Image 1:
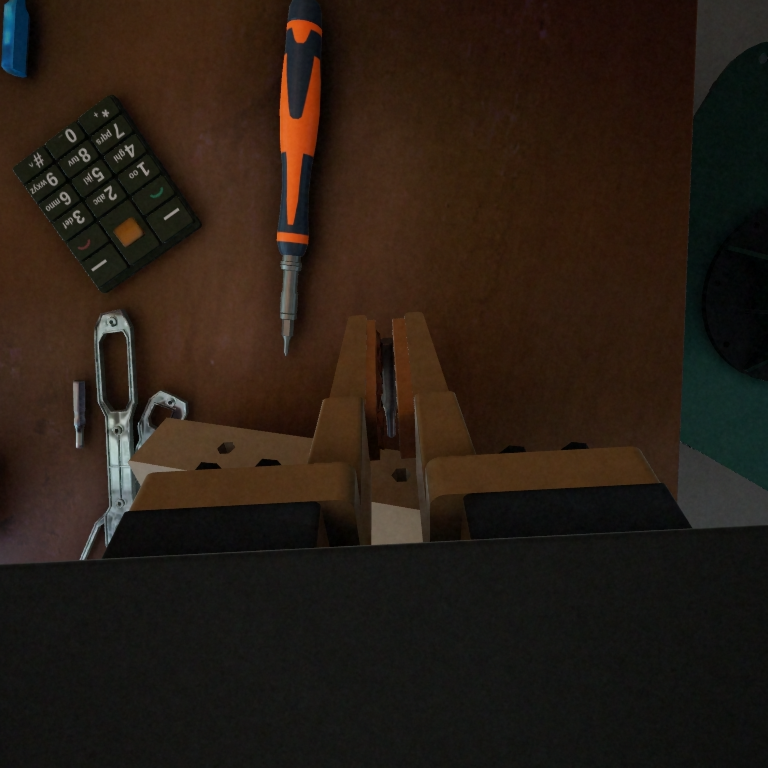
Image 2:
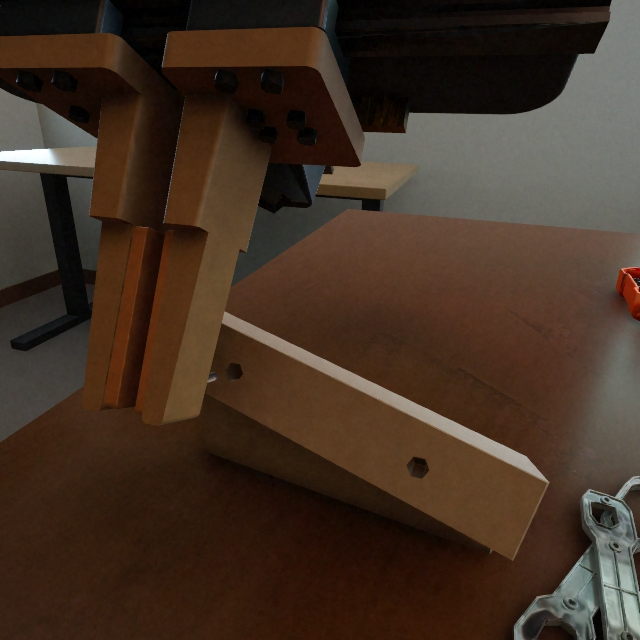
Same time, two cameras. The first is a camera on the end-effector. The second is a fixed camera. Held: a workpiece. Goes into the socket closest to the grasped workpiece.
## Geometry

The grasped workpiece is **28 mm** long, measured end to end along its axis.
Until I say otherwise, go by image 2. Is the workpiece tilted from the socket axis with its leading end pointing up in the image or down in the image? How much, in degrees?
7.9° up
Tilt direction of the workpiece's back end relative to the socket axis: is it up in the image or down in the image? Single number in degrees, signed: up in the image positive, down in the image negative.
-7.9
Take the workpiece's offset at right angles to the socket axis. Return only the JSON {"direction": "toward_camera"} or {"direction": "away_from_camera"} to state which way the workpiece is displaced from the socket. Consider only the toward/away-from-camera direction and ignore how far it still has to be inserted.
{"direction": "toward_camera"}
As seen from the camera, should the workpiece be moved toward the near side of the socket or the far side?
far
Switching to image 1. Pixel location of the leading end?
(391, 435)
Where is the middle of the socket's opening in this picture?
(401, 474)
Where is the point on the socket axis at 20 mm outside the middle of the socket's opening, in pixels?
(398, 423)
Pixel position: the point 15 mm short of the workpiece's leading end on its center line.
(389, 387)
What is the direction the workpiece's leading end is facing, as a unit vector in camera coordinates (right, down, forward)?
[0.04, 0.87, 0.50]
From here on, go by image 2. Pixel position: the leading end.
(214, 376)
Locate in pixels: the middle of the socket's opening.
(233, 372)
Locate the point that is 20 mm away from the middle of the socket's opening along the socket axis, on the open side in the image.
(198, 373)
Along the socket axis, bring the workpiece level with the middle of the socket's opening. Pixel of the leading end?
(240, 375)
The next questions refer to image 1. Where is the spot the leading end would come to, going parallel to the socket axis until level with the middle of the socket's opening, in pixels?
(394, 474)
